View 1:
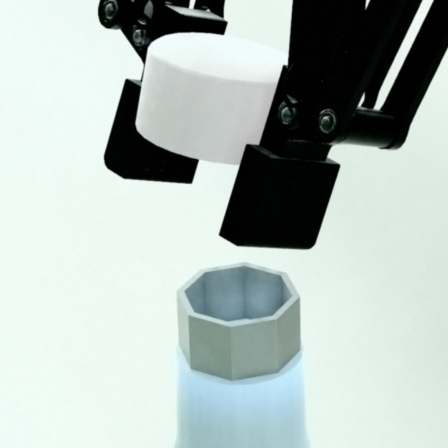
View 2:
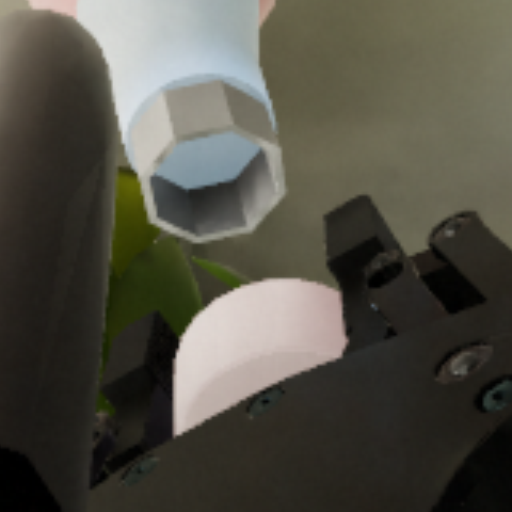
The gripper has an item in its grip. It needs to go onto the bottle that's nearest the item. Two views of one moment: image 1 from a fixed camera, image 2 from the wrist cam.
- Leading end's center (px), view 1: (213, 136)
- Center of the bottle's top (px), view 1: (238, 293)
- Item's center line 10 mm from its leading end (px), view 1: (222, 86)
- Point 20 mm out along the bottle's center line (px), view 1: (235, 206)
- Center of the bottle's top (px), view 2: (214, 185)
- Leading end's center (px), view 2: (280, 369)
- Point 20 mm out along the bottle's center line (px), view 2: (236, 268)
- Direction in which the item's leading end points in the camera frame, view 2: [-0.09, -0.46, 0.89]
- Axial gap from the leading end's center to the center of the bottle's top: 37 mm
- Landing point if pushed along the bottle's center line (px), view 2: (234, 203)
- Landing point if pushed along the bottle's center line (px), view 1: (219, 304)
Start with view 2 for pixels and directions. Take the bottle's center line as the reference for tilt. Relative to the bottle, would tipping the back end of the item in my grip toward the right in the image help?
Yes
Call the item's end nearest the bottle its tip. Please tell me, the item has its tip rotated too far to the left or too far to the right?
Too far to the right.
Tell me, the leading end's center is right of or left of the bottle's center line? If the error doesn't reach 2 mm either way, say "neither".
Right
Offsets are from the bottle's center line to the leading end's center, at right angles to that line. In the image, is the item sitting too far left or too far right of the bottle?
Right
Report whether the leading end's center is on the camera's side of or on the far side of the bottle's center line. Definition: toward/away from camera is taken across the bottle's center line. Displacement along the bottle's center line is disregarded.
Far side
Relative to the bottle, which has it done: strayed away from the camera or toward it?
away
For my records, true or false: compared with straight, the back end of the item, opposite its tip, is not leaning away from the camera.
True
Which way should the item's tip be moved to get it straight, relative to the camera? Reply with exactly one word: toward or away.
toward
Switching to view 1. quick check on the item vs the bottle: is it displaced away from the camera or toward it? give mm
toward the camera, 4 mm
